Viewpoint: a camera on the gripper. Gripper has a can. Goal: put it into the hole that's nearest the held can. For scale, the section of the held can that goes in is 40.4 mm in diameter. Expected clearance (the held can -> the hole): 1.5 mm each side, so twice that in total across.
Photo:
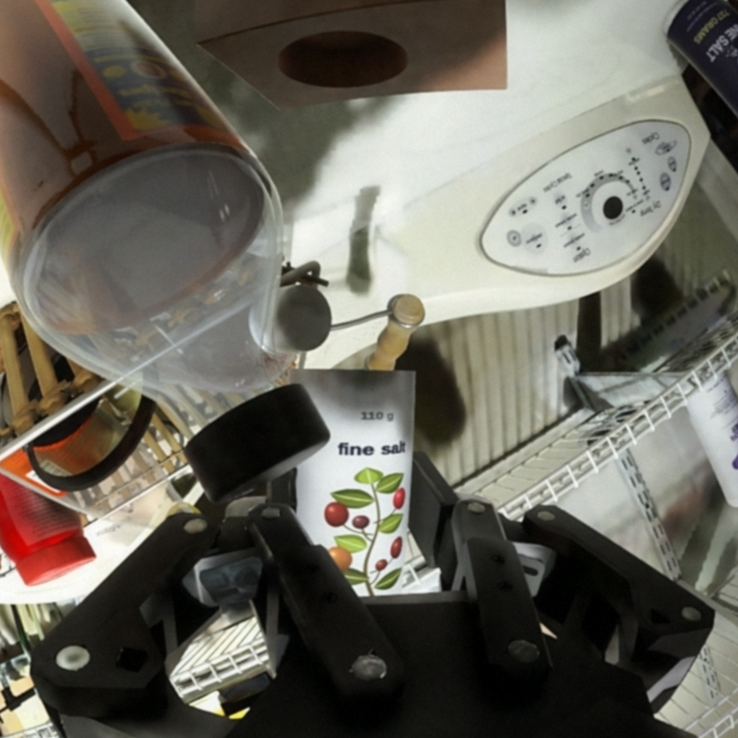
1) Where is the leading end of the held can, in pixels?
[351, 369]
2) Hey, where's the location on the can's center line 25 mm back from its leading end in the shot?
[349, 447]
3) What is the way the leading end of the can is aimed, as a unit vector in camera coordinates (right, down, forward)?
[0.01, -0.99, -0.10]
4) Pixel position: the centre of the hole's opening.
[342, 62]
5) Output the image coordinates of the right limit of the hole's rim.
[408, 62]
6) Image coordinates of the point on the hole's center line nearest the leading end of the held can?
[353, 369]
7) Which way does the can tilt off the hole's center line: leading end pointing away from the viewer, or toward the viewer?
Away
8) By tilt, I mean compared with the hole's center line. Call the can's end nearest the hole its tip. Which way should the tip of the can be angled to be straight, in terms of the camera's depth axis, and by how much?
Toward the camera, 6°
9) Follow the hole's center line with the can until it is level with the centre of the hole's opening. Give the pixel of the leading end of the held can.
[341, 62]
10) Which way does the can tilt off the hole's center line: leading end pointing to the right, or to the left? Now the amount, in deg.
1° right
